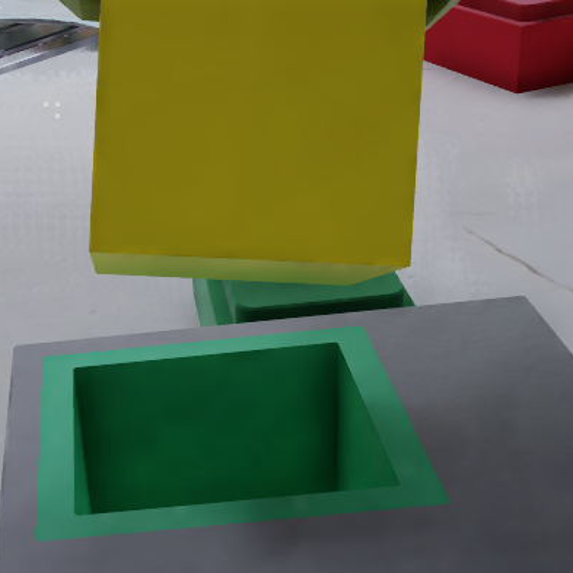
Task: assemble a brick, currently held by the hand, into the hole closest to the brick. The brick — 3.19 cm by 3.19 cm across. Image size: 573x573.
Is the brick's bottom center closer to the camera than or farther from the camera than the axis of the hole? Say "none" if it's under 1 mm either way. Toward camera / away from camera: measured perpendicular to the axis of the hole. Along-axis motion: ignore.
Closer
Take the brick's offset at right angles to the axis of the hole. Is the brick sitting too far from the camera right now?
No
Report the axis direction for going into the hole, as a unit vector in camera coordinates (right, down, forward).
[0.10, 0.86, 0.49]
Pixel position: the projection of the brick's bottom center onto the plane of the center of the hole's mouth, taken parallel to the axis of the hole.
(241,426)
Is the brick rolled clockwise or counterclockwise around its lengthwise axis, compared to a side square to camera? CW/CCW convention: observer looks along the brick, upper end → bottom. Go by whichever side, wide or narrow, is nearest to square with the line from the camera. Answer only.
Counterclockwise
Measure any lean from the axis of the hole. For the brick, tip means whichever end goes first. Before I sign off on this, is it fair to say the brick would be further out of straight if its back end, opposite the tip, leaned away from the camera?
Yes
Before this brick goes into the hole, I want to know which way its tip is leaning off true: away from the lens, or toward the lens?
Toward the lens
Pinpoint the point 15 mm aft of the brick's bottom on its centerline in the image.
(241,135)
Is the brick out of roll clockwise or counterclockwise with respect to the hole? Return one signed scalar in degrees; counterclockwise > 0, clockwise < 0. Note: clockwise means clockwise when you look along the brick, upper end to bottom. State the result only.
-2
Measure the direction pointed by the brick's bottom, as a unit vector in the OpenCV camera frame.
[-0.05, 1.00, 0.05]
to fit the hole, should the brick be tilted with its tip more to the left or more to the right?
right
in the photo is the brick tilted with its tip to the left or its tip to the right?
left
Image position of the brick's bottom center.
(234,270)
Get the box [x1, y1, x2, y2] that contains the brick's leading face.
[88, 252, 411, 285]
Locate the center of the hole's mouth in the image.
(219,420)
